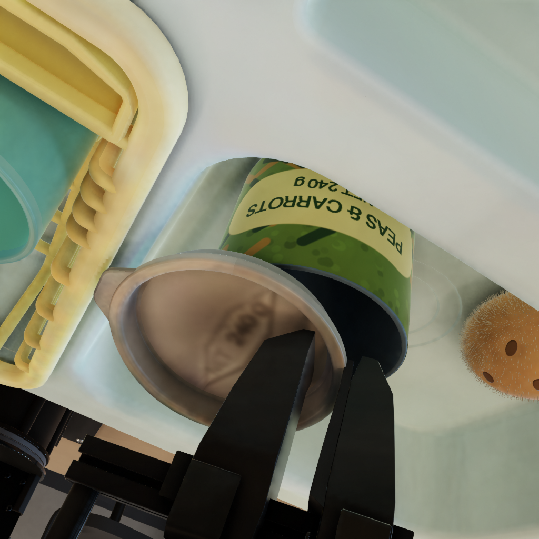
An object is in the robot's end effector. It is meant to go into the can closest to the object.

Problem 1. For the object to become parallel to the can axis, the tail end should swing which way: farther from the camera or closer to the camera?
Farther

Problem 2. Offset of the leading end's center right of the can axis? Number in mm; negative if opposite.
-18.1

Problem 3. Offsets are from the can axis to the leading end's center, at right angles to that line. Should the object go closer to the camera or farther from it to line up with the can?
Farther

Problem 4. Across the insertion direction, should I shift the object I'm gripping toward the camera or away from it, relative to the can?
I should shift it away from the camera.

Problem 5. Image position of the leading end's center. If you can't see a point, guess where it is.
(233, 334)

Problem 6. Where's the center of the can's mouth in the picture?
(297, 337)

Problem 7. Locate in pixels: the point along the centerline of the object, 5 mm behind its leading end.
(227, 346)

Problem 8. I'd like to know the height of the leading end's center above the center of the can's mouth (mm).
8.4

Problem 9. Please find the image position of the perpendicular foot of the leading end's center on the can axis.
(292, 361)

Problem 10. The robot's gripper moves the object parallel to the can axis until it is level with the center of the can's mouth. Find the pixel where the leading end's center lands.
(241, 310)
